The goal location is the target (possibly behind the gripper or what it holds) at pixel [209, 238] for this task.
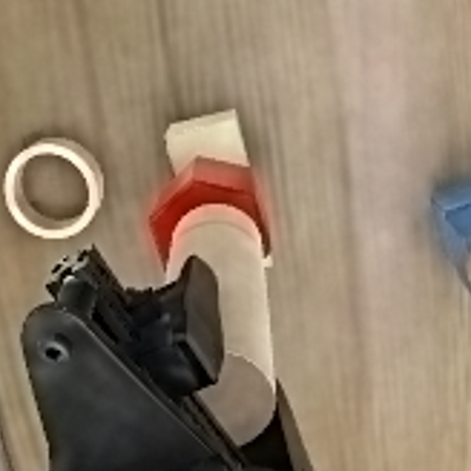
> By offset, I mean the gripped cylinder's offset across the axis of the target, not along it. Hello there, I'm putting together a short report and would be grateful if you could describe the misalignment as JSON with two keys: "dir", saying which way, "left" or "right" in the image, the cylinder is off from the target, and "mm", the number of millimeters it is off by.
{"dir": "right", "mm": 2.6}

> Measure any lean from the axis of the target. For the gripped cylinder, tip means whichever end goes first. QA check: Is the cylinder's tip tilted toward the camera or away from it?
The tip is tilted 4° toward the camera.

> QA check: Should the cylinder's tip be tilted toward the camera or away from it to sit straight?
The tip should be tilted 4° away from the camera.
